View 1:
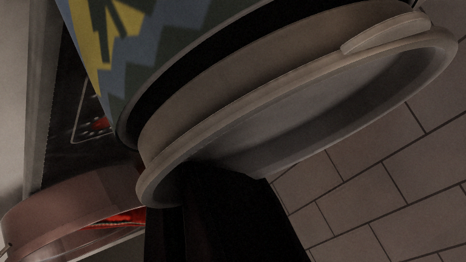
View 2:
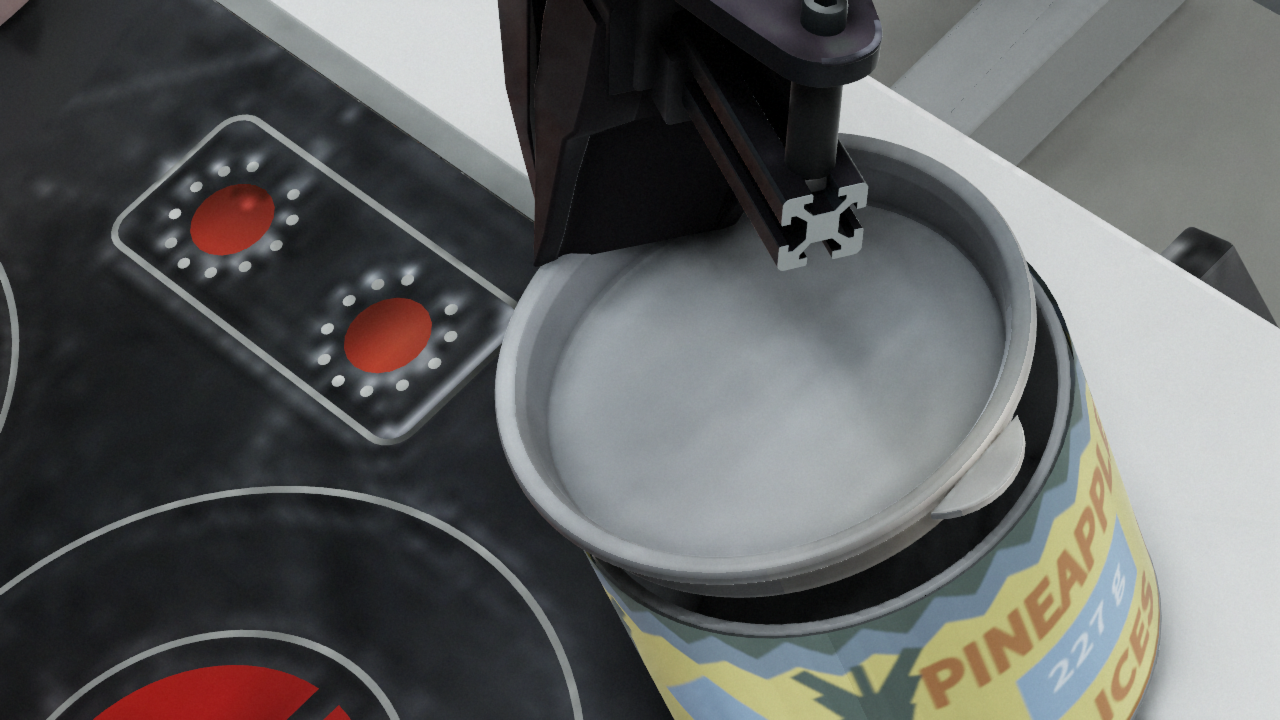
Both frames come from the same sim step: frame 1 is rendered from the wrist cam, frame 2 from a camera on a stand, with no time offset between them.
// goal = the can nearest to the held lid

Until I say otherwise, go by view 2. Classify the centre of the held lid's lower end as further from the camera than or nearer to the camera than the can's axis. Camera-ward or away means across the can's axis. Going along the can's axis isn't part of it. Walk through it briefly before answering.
View 2: leading end at (779, 394), can at (812, 411)
View 1: leading end at (276, 92), can at (271, 74)
Let g be the gap along the axis, d the offset away from view 2's camera, and s the offset to the right in view 2
s ≈ -2.7 mm
In view 2 it looks 3.4 mm out along the axis: 0.62 g + 0.78 d = 3.4
In view 1 it looks 3.5 mm out along the axis: 0.96 g + 0.13 d - 0.26 s = 3.5
Solving: g = 2.6 mm, d = 2.3 mm
=> further
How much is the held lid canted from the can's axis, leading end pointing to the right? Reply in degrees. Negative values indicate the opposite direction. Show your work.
Leading end at (779, 394)
10 mm back along its center line: (759, 343)
If it were straight, that would be at (757, 345)
The difference has a component of 2.4 px to the right
At about 8.61 px/mm, that's 2.4 / 8.61 = 0.3 mm
Its rear end leans asin(0.3 / 10) = 2° that way, so its leading end points to the left
=> -2
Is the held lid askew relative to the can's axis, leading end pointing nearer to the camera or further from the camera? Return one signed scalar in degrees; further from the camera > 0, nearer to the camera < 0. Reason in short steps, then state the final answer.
If it were straight, the held lid would be seen about 39° from end-on
It's seen about 40° from end-on
Its rear end leans 40 - 39 = 1° further from the camera, so its leading end points nearer to the camera
=> -1
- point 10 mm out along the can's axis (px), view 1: (295, 119)
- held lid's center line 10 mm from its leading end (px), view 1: (298, 136)
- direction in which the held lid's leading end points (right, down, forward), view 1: [-0.42, -0.88, 0.25]
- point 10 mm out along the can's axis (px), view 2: (790, 362)
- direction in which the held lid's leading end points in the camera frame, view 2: [0.26, 0.60, 0.76]
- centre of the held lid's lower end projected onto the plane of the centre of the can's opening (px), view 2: (785, 407)
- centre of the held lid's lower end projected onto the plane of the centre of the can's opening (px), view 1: (270, 81)
